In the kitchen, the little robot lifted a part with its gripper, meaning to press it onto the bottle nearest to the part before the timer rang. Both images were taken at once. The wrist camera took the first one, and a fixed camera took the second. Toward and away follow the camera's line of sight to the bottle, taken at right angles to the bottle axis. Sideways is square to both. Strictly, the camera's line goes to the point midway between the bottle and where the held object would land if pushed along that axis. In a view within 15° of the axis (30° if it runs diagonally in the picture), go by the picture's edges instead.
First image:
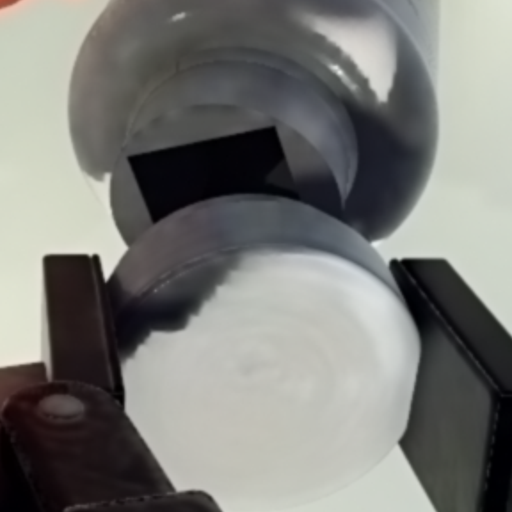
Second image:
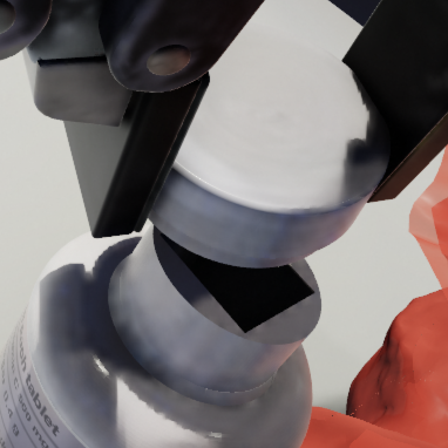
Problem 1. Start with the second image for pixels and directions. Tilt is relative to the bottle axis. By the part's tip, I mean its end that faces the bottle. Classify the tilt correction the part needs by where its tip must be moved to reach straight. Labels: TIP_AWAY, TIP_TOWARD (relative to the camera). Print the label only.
TIP_TOWARD
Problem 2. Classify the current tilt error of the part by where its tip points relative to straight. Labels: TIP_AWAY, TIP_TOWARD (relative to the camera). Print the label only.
TIP_AWAY
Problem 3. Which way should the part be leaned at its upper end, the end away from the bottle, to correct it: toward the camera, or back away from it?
Back away from it
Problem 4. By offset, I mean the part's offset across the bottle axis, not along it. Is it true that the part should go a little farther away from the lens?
No
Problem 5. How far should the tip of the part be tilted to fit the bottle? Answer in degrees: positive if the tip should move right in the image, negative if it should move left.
-7°
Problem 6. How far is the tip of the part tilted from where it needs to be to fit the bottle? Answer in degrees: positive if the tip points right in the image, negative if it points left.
+7°
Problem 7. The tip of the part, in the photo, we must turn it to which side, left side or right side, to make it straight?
left
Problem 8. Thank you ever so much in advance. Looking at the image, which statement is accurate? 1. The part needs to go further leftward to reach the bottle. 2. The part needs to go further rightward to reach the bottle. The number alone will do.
2
